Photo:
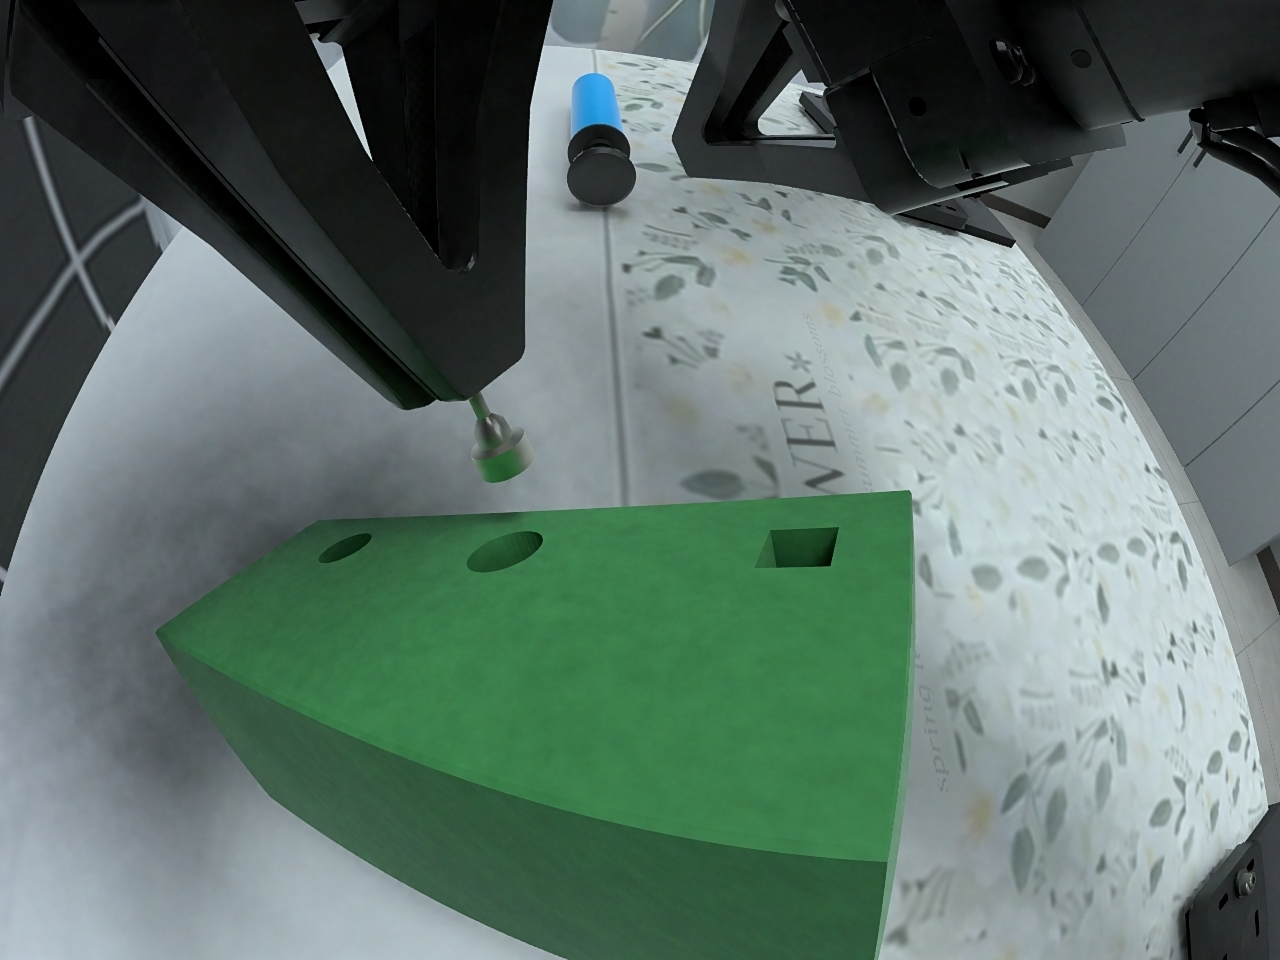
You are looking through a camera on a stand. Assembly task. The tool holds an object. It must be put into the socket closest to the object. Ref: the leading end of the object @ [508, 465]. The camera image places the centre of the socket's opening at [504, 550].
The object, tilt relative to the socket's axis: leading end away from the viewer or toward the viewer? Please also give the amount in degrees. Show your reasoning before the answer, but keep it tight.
If it were straight, the object would be seen about 75° from end-on
It's seen about 64° from end-on
Its rear end leans 75 - 64 = 11° toward the viewer, so its leading end points away from the viewer
So: Away, 11°
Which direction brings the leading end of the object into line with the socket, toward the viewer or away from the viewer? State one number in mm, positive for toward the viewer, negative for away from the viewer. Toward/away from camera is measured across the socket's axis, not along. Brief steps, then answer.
Leading end at [508, 465], socket at [504, 550]
Gap along the axis ≈ 8.9 mm
Pushed straight in, it lands at [527, 519]
Its miss has a component of 21.4 px away from the viewer
Scale that way ≈ 2.57 px/mm
Offset = 21.4 / 2.57 = 8.3 mm
So: 8.3
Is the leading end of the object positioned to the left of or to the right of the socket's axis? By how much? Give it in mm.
Right, 4.6 mm
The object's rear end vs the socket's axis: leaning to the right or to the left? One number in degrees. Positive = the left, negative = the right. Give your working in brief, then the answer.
Leading end at [508, 465]
10 mm back along its center line: [479, 406]
If it were straight, that would be at [486, 400]
The difference has a component of 8.7 px to the left
At about 7.14 px/mm, that's 8.7 / 7.14 = 1.2 mm
Its rear end leans asin(1.2 / 10) = 7° that way, so its leading end points to the right
So: 7
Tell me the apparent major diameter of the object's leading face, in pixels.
57 px
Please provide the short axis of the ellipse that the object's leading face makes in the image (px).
25 px
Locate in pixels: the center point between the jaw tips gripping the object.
[460, 384]
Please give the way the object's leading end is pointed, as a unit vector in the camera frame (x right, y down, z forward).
[0.29, 0.79, 0.54]
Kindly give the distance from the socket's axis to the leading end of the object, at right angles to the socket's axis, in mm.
9.5 mm
